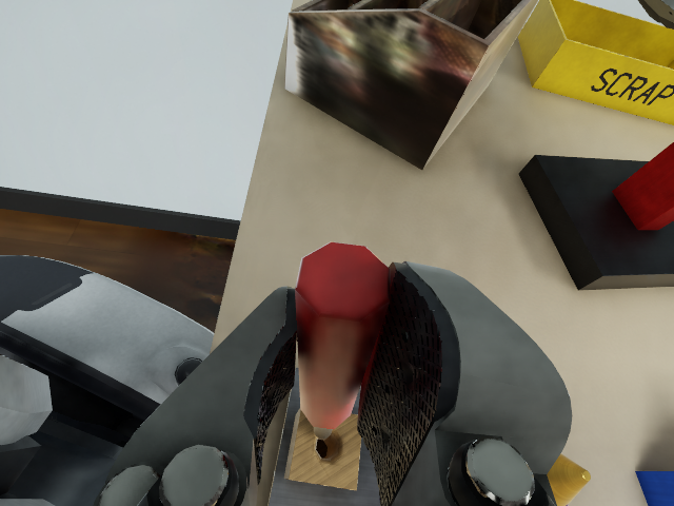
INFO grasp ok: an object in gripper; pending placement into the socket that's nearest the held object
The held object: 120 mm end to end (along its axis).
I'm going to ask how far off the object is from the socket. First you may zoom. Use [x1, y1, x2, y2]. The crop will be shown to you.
[250, 376, 380, 506]
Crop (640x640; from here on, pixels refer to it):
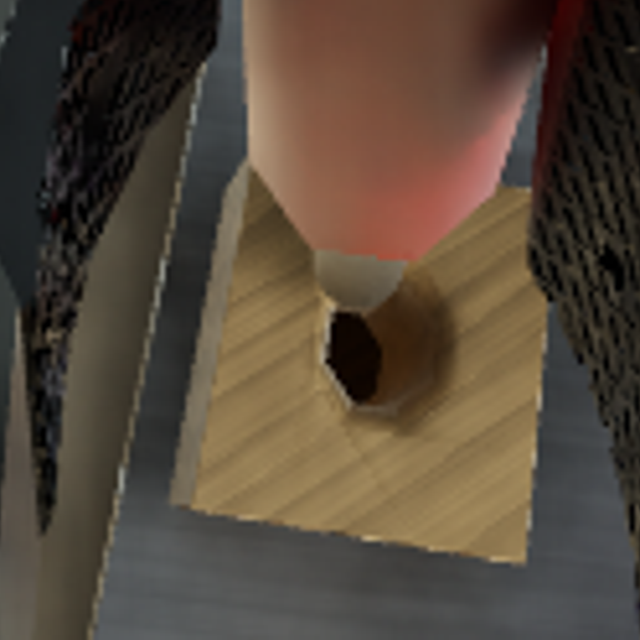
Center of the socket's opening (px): [385, 342]
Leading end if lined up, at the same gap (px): [388, 341]
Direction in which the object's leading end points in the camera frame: [-0.07, 0.63, 0.77]

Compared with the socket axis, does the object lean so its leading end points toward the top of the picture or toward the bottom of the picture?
Down

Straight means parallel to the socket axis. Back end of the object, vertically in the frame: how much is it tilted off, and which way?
7.3°, up
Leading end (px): [358, 260]

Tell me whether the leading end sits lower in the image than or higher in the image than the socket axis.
Higher

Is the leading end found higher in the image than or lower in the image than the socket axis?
Higher
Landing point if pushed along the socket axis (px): [355, 262]
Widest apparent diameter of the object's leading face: 101 px
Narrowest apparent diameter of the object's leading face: 91 px
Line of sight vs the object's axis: 12.8°
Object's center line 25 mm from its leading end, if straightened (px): [404, 228]
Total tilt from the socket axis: 9.9°
